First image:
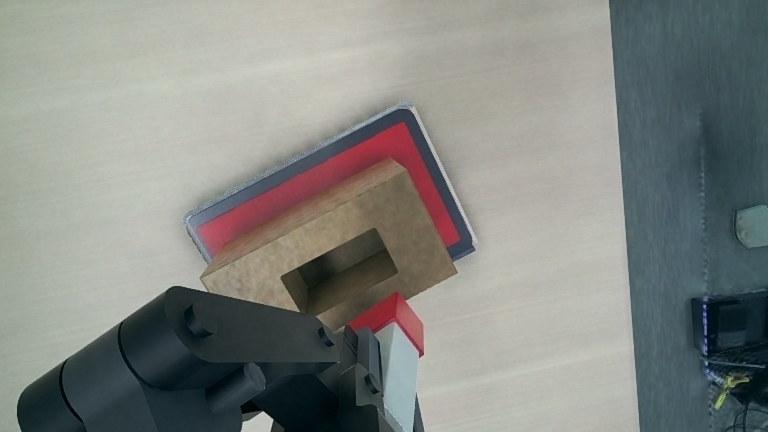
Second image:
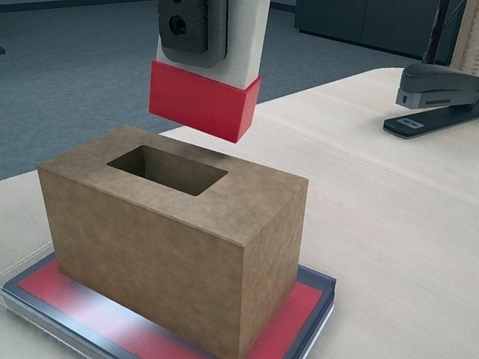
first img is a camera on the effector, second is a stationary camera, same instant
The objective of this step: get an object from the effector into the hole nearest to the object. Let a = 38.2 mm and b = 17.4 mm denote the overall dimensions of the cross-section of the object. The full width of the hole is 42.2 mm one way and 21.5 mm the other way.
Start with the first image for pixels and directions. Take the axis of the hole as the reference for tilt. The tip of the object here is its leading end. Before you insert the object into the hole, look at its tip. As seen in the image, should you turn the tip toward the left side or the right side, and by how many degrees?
The left side, 11 degrees
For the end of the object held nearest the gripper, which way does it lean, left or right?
left
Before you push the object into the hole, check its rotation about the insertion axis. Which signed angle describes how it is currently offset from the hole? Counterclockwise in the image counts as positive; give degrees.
+10°
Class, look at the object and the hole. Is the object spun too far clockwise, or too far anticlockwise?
anticlockwise
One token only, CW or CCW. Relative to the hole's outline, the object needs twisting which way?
CW
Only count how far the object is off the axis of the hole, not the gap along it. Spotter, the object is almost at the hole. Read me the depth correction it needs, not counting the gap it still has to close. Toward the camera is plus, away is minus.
+21.6 mm
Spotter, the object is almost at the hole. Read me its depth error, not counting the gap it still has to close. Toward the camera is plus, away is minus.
-21.6 mm
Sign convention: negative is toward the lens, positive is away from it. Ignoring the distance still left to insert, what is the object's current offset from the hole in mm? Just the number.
21.6
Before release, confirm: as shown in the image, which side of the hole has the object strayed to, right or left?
Right
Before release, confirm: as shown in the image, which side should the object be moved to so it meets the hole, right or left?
Left
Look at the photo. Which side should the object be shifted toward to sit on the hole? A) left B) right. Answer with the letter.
A
